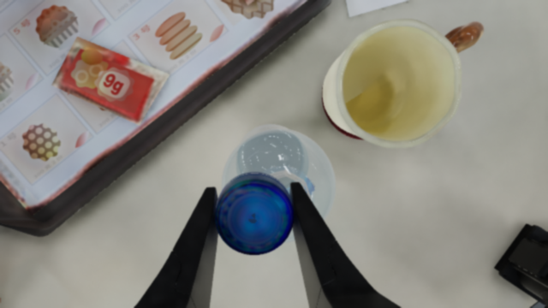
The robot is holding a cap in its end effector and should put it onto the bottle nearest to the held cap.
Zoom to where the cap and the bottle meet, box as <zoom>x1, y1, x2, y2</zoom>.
<zoom>120, 98, 330, 308</zoom>
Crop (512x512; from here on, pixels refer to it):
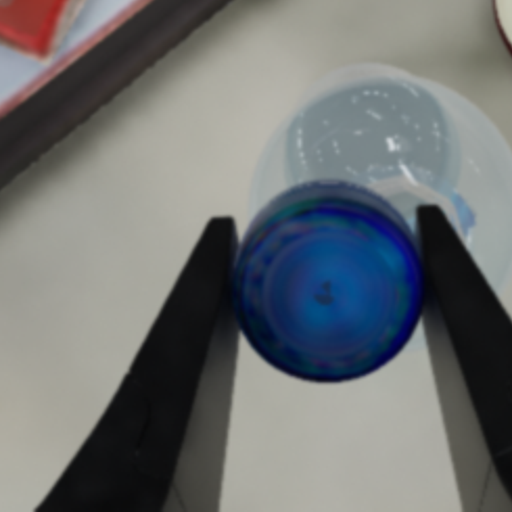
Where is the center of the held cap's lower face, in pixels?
[328, 266]
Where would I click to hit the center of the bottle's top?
[399, 253]
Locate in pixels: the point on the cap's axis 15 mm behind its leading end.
[329, 294]
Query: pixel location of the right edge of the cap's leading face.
[418, 265]
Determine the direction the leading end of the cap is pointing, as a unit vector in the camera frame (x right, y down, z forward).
[-0.06, -0.16, 0.99]
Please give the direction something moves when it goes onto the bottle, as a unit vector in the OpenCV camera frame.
[-0.04, -0.11, 0.99]
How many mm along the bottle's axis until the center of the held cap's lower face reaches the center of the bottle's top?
Hard to tell when looking along the axis: roughly 2 to 20 mm. A side view would help.
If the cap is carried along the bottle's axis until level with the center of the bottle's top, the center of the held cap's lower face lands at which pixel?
[329, 250]
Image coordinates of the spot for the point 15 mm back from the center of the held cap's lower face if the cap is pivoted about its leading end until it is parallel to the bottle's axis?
[327, 289]
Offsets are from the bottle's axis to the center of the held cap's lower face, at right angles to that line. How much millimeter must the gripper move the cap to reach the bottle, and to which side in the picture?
13.5 mm to the right
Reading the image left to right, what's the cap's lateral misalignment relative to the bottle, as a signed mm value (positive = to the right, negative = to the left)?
-13.5 mm
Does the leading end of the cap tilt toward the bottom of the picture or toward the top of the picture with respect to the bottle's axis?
Up
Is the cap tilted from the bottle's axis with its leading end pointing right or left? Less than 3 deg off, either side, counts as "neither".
neither
